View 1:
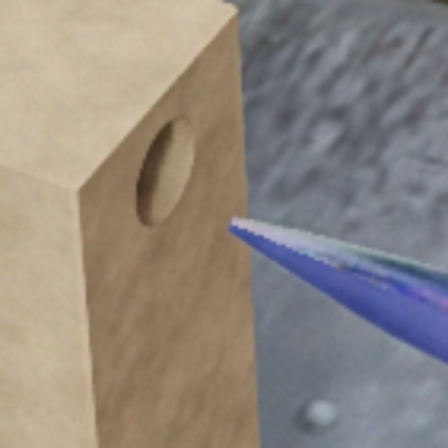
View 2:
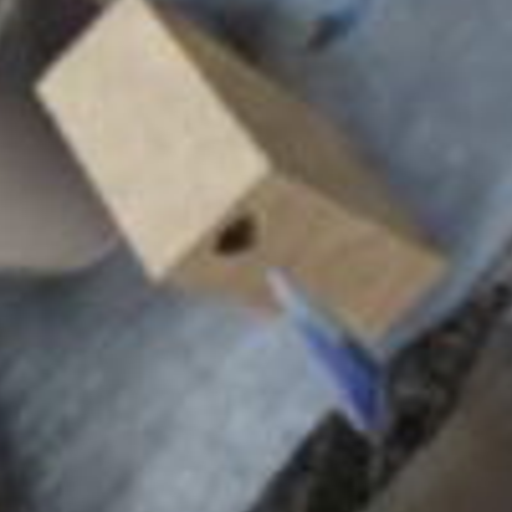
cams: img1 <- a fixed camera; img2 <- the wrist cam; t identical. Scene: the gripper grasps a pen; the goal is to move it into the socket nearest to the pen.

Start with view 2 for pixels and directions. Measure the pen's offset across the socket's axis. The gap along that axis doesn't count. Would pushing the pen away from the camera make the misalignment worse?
Yes
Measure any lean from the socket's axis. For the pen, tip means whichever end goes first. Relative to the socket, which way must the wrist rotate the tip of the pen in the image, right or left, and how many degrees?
Right, 4 degrees
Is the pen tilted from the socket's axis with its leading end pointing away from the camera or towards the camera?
Towards
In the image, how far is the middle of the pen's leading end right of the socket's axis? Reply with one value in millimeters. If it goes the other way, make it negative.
0.4
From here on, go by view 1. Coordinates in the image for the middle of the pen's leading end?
[231, 224]
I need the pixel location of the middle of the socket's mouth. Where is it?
[165, 171]
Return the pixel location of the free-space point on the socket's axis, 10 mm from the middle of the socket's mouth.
[263, 205]
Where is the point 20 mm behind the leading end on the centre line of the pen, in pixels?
[431, 310]
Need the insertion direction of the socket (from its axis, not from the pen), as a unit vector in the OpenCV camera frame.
[-0.86, -0.33, 0.38]
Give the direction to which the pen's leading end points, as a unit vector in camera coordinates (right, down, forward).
[-0.88, -0.40, 0.27]
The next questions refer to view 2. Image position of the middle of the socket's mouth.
[241, 234]
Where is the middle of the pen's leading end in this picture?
[267, 267]
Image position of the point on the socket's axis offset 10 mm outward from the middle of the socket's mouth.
[270, 275]
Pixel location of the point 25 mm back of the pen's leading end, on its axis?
[357, 376]
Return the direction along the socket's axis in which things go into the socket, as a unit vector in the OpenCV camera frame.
[-0.57, -0.63, 0.53]
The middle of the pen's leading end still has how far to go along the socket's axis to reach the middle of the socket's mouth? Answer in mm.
6.9 mm
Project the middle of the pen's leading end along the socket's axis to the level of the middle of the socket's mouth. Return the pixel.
[248, 239]
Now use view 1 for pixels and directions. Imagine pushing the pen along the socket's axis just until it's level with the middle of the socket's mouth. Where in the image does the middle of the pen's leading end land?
[163, 200]
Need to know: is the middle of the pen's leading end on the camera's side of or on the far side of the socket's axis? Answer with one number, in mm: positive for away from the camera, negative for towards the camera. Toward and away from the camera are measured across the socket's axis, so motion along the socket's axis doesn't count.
1.7
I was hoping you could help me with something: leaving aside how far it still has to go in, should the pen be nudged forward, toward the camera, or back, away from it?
forward
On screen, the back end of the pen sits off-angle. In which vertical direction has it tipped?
Down
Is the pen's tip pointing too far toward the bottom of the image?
No
